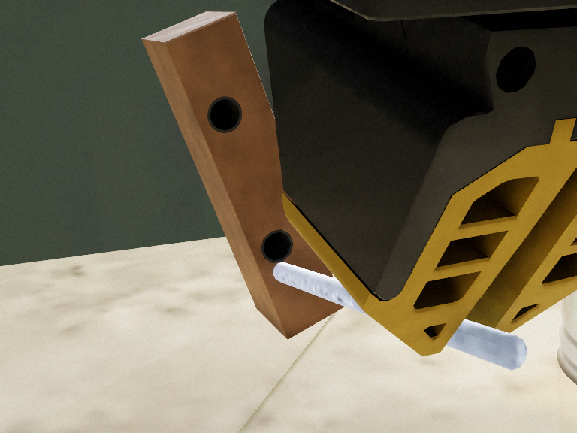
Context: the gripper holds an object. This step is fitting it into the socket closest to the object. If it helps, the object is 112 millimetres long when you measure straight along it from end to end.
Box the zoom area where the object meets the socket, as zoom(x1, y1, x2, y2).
zoom(250, 210, 370, 330)
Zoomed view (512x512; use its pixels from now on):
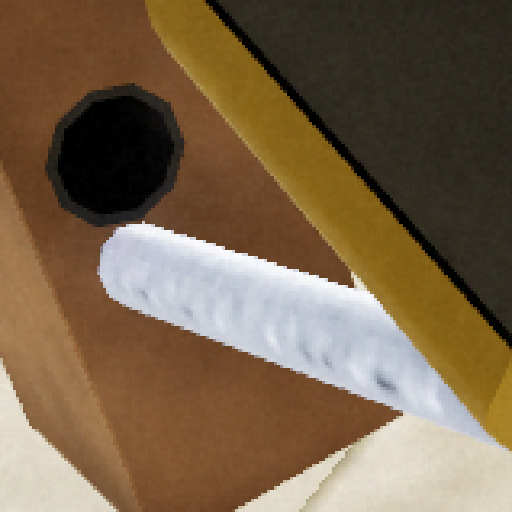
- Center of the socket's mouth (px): (115, 155)
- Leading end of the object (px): (134, 264)
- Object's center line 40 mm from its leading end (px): (375, 347)
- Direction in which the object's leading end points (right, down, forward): [-0.38, -0.06, 0.92]
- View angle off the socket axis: 28 deg
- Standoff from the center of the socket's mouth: 0.0031 m
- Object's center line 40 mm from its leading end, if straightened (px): (382, 462)
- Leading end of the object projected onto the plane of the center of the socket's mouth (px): (117, 251)

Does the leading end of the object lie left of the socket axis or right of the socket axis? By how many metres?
Right, 0.0001 m

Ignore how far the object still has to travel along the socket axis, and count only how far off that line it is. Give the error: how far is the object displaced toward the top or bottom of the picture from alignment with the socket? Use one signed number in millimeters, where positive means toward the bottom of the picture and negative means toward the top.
+7.6 mm

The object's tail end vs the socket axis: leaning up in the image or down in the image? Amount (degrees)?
Up, 11 deg
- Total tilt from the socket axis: 11 deg
